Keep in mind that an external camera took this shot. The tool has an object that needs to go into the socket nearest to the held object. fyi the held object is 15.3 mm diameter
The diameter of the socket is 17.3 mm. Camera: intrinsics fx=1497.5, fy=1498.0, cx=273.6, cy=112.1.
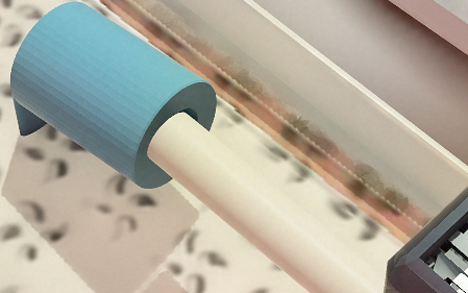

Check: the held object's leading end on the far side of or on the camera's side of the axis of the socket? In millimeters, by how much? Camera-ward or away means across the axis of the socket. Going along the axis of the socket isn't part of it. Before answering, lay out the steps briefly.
Leading end at [168, 135], socket at [176, 135]
Gap along the axis ≈ 2.5 mm
Pushed straight in, it lands at [161, 131]
Its miss has a component of 15.5 px towards the camera
Scale that way ≈ 1.71 px/mm
Offset = 15.5 / 1.71 = 9.1 mm
So: camera's side, 9.1 mm
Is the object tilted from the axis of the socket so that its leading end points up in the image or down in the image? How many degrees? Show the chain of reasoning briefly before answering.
Leading end at [168, 135]
50 mm back along its center line: [308, 252]
If it were straight, that would be at [315, 234]
The difference has a component of 19.3 px down in the image
At about 3.98 px/mm, that's 19.3 / 3.98 = 4.8 mm
Its back end leans asin(4.8 / 50) = 6° that way, so its leading end points up in the image
So: up, 6°
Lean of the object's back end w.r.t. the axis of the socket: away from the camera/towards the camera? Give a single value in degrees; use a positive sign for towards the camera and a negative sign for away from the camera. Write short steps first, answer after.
If it were straight, the object would be seen about 63° from end-on
It's seen about 67° from end-on
Its back end leans 67 - 63 = 4° away from the camera, so its leading end points towards the camera
So: -4
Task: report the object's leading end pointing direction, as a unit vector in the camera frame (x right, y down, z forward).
[-0.73, -0.58, 0.35]
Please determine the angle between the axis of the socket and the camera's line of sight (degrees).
63°
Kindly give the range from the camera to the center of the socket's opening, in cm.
40.6 cm
